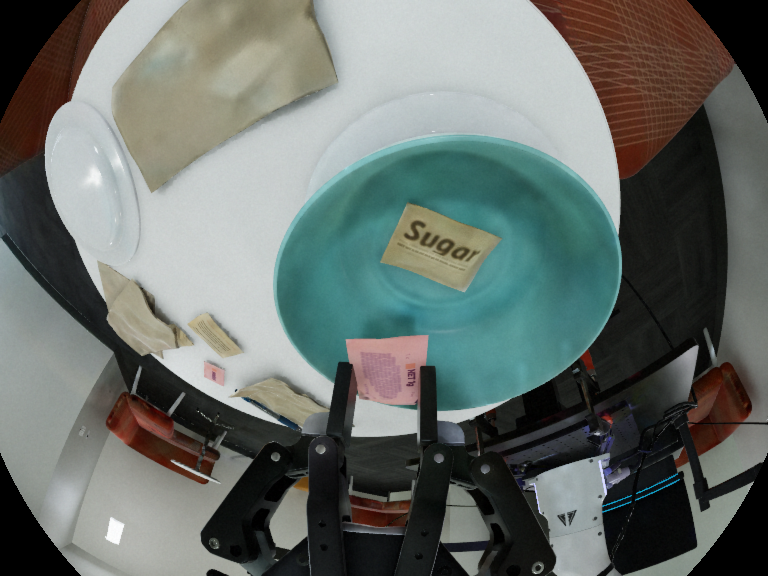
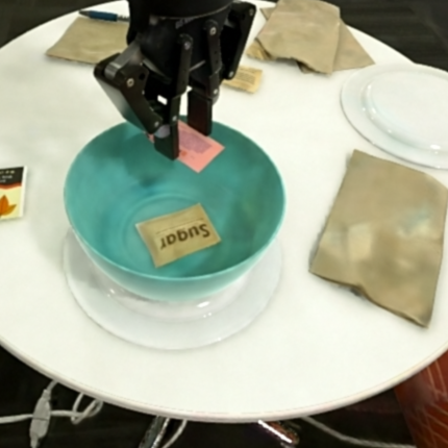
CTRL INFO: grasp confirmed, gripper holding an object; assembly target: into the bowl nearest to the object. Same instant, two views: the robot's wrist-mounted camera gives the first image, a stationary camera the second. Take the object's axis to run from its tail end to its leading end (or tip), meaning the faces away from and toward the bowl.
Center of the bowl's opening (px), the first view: (455, 331)
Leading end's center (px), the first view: (392, 369)
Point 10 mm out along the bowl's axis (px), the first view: (457, 348)
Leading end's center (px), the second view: (184, 146)
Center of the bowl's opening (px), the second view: (175, 184)
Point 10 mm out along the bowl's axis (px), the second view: (175, 176)
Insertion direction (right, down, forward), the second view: [-0.04, 0.69, 0.72]
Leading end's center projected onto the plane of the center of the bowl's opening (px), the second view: (183, 154)
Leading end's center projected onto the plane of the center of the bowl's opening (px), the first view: (393, 353)

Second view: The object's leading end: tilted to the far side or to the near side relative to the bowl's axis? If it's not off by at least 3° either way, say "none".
none

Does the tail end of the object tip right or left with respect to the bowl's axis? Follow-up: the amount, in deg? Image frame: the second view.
0°

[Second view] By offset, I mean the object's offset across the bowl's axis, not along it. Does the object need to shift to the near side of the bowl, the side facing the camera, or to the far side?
near

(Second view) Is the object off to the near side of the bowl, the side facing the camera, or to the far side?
far

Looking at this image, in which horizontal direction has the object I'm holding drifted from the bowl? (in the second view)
To the right.

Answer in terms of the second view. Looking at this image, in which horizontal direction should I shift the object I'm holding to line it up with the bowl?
To the left.

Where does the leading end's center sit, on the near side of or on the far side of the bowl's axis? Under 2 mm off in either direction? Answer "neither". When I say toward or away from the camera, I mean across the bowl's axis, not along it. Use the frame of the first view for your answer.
Far side

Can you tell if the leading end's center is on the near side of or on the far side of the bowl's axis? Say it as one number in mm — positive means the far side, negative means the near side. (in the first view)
15.7

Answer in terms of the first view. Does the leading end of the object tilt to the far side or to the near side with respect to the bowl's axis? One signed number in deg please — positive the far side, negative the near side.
-1

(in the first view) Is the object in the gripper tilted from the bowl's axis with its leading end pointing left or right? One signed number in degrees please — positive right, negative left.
0
